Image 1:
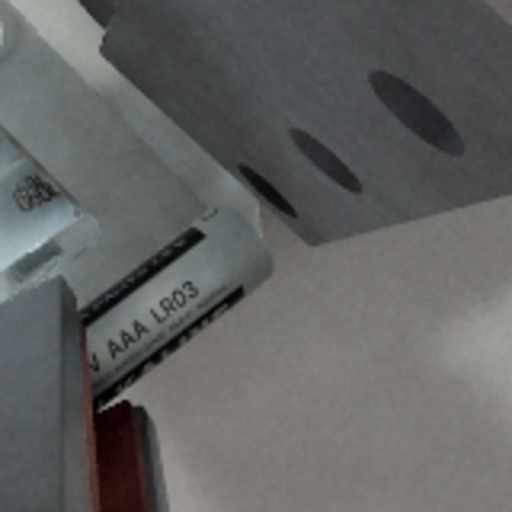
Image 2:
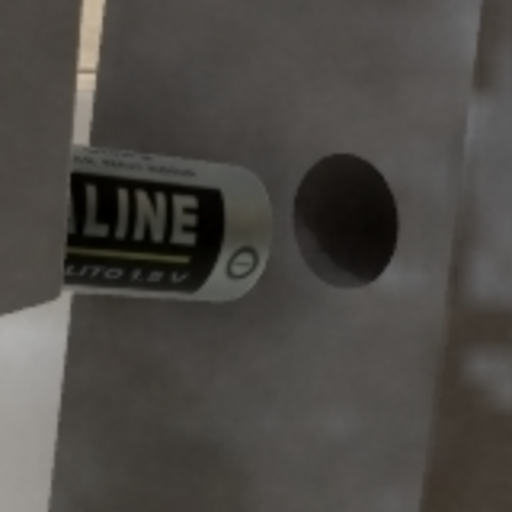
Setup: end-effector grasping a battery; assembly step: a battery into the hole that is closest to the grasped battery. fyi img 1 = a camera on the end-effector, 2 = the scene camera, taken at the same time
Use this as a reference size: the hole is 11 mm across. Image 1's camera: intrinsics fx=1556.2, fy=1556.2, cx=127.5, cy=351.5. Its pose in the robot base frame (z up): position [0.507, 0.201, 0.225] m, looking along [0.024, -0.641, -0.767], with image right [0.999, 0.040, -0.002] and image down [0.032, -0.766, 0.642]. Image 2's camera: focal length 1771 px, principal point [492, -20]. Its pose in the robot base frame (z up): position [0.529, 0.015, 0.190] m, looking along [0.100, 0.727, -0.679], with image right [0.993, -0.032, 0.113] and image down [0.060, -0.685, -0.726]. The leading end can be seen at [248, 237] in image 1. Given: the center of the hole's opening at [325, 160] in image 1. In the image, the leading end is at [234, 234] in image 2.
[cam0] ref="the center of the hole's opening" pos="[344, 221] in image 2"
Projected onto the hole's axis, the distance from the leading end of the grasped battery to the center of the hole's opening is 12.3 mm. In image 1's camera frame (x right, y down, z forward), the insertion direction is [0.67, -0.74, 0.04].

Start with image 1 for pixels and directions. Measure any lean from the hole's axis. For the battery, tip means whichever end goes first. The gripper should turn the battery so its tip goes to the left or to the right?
So the tip goes to the left.

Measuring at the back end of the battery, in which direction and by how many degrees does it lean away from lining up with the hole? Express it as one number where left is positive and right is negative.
+10.3°

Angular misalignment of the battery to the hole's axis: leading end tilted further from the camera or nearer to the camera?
further

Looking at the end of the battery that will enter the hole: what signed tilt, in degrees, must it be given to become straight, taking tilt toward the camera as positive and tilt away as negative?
8.8°

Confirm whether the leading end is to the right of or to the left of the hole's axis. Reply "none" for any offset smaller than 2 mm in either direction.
none
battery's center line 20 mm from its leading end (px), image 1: [109, 343]
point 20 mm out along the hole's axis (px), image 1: [207, 292]
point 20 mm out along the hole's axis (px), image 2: [168, 247]
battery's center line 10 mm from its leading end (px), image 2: [124, 223]
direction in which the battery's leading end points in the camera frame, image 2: [0.69, 0.18, 0.70]
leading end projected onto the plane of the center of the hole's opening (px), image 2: [338, 219]
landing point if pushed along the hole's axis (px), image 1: [321, 156]
